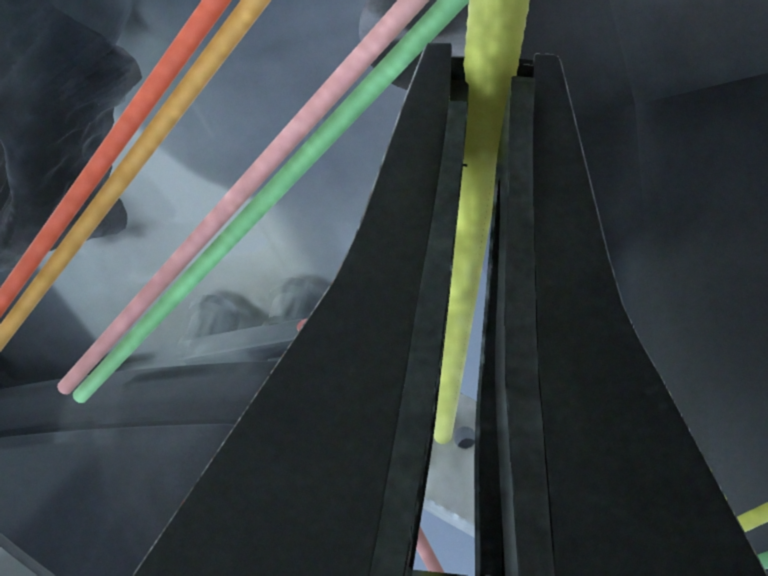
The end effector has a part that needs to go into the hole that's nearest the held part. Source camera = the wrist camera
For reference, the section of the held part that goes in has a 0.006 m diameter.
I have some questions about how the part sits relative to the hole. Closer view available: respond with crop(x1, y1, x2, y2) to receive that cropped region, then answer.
crop(380, 370, 500, 490)
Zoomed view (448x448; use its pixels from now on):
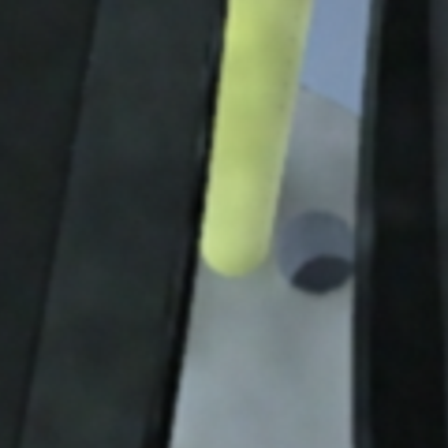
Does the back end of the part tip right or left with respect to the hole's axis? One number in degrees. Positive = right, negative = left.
+6
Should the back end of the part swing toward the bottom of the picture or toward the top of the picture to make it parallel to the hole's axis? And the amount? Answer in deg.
3° up
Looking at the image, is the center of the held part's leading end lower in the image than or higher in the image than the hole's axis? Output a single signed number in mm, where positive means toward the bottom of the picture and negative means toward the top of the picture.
-1
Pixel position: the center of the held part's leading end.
[234, 241]
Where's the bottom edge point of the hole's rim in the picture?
[318, 294]
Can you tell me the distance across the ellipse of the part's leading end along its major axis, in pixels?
70
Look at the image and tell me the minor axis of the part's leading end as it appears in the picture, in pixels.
68
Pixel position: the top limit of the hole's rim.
[315, 210]
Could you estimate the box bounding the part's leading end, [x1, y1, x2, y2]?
[199, 207, 269, 275]
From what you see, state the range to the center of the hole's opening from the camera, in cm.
30.0 cm
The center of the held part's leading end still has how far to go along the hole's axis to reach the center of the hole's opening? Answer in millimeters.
Can't tell exactly when looking along the axis: about 0 to 20 mm. A side view would settle it.
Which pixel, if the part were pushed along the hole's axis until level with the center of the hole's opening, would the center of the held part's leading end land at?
[236, 246]
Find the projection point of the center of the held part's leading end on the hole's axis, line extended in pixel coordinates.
[315, 246]
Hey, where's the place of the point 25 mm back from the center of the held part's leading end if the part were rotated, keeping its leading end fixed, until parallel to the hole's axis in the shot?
[207, 166]
